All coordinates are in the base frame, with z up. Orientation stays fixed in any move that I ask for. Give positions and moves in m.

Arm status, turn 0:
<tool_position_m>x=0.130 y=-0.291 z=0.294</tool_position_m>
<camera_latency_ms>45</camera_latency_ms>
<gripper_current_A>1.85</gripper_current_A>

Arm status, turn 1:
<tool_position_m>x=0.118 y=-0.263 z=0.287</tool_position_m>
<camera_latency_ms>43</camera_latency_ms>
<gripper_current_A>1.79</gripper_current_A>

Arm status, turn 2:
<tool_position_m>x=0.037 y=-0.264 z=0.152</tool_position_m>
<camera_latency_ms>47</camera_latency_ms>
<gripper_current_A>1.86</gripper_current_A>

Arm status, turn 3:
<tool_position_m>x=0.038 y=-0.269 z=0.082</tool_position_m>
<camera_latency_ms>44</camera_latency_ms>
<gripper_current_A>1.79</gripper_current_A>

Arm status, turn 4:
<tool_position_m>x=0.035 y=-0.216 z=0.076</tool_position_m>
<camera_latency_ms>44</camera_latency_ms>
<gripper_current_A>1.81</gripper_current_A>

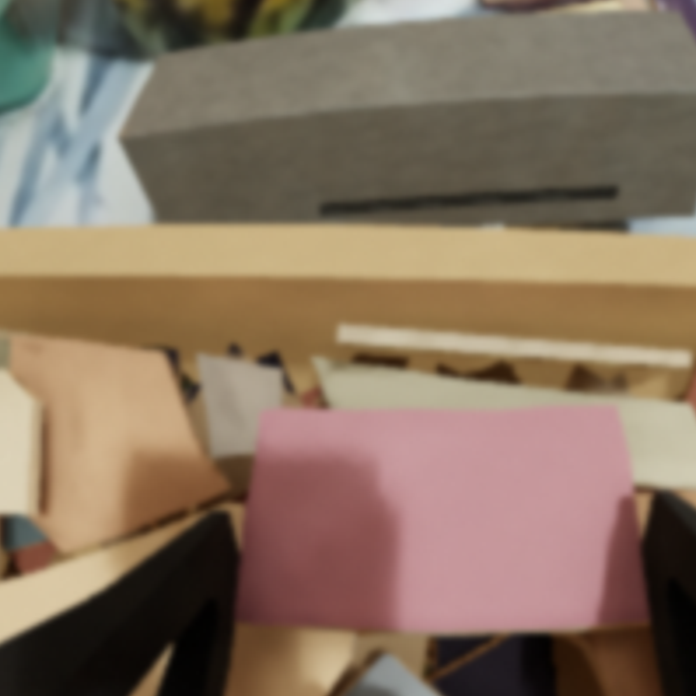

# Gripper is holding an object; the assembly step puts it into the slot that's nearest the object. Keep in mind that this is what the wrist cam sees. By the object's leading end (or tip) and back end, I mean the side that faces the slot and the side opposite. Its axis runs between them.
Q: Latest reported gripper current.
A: 1.81 A
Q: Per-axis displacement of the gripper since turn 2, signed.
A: x=-0.002 y=0.048 z=-0.076
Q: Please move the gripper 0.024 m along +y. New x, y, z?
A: x=0.035 y=-0.192 z=0.076
